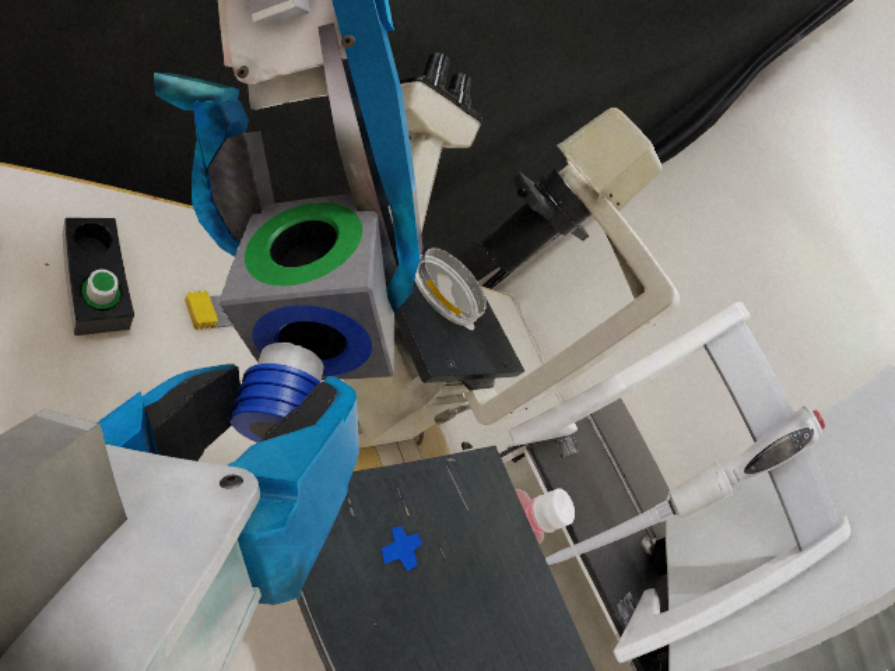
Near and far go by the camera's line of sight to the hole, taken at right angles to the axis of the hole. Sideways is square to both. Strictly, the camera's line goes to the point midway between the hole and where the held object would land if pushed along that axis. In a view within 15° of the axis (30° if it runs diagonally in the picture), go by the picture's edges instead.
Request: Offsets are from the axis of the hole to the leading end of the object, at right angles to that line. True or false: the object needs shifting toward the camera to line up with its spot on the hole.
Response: True
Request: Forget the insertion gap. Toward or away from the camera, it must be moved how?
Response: Toward the camera
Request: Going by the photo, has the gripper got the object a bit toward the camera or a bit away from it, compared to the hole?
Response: A bit away from the camera, 11 mm.
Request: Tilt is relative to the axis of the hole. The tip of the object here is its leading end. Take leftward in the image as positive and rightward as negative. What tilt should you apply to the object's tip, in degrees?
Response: 5°
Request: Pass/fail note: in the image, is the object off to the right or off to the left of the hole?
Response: Off to the left
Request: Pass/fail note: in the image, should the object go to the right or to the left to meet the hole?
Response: To the right
